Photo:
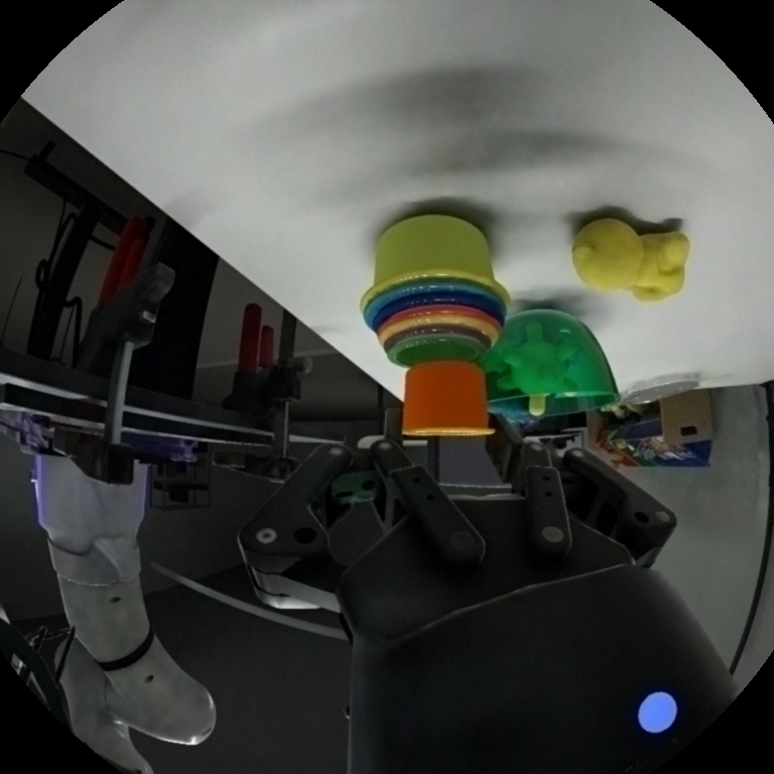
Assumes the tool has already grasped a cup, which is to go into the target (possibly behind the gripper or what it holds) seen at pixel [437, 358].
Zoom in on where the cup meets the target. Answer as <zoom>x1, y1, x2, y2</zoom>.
<zoom>360, 300, 560, 500</zoom>
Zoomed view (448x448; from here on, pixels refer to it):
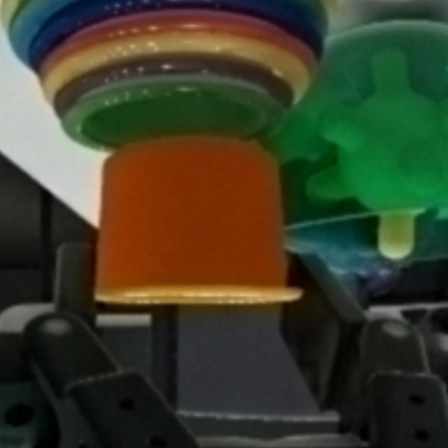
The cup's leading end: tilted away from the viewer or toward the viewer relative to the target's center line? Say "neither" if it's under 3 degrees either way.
neither
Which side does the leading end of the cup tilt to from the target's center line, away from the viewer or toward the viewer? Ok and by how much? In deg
Toward, 2 degrees
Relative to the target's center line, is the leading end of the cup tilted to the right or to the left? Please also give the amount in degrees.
Right, 1 degree
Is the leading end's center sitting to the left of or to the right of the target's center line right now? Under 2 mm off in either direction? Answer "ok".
Right
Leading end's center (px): (190, 155)
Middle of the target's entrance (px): (174, 130)
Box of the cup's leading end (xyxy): [107, 133, 273, 173]
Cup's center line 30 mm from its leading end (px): (191, 282)
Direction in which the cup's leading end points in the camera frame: [0.02, -0.98, 0.18]
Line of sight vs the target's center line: 73 degrees
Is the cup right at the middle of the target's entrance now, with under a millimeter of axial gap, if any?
No
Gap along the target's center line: 7 mm
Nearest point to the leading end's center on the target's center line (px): (174, 158)
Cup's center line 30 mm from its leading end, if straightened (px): (193, 282)
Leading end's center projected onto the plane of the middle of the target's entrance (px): (189, 127)
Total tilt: 2 degrees
